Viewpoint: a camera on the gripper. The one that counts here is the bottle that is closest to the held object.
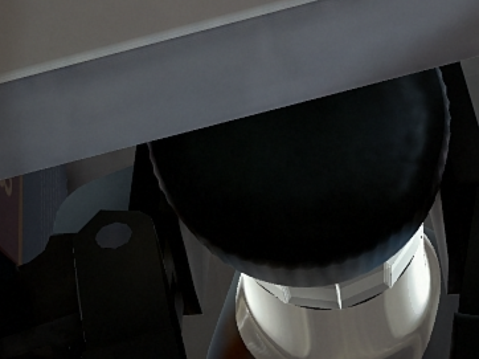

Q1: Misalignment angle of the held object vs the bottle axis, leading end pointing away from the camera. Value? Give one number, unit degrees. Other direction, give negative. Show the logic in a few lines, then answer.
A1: If it were straight, the held object would be seen about 25° from end-on
It's seen about 17° from end-on
Its top leans 25 - 17 = 8° toward the camera, so its leading end points away from the camera
So: 8
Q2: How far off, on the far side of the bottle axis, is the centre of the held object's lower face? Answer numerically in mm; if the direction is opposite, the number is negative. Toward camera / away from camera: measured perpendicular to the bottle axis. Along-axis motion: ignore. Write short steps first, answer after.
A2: Leading end at (301, 145), bottle at (320, 185)
Gap along the axis ≈ 23.0 mm
Pushed straight on, it lands at (311, 202)
Its miss has a component of 16.0 px toward the camera
Scale that way ≈ 5.63 px/mm
Offset = 16.0 / 5.63 = 2.8 mm
So: -2.8
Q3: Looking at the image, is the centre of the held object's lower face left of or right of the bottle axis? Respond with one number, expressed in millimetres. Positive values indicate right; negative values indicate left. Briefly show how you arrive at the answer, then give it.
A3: Leading end at (301, 145), bottle at (320, 185)
Gap along the axis ≈ 23.0 mm
Pushed straight on, it lands at (311, 202)
Its miss has a component of 11.2 px left
Scale that way ≈ 6.0 px/mm
Offset = 11.2 / 6.0 = 1.9 mm
So: -1.9
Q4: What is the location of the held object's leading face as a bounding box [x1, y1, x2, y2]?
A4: [165, 17, 443, 288]
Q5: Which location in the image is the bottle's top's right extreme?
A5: (425, 171)
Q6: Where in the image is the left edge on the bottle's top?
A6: (216, 199)
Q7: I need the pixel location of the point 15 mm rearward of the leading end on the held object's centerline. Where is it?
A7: (294, 112)
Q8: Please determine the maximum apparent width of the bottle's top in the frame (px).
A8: 211 px
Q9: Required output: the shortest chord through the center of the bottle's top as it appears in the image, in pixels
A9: 195 px
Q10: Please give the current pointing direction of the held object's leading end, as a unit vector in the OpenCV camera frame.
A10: [0.15, 0.39, 0.91]
